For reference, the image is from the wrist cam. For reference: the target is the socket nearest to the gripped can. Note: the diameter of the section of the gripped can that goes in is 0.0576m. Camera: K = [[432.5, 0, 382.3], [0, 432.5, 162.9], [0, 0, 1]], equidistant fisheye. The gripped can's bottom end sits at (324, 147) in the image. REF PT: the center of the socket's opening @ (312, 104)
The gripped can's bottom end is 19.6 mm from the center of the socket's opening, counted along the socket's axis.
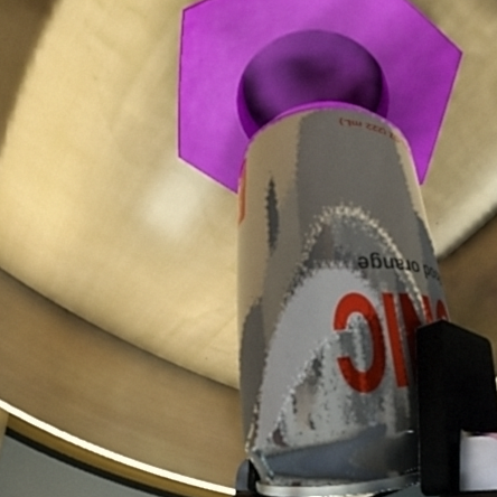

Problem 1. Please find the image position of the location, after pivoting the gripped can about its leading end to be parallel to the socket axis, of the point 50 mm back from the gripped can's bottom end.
(331, 243)
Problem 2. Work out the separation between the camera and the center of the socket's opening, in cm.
16.5 cm
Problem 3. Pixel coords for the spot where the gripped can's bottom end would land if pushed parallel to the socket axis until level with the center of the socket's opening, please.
(322, 123)
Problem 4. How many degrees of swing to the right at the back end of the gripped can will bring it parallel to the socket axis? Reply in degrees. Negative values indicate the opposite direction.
-1
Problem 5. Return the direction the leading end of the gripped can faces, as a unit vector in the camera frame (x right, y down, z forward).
[-0.15, -0.80, 0.58]
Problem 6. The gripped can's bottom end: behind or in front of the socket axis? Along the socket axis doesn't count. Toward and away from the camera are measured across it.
behind
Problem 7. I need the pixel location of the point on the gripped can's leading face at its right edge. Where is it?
(391, 143)
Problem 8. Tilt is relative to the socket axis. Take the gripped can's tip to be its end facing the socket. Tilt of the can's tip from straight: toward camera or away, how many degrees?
Toward, 22°
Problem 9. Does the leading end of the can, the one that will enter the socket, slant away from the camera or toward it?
toward
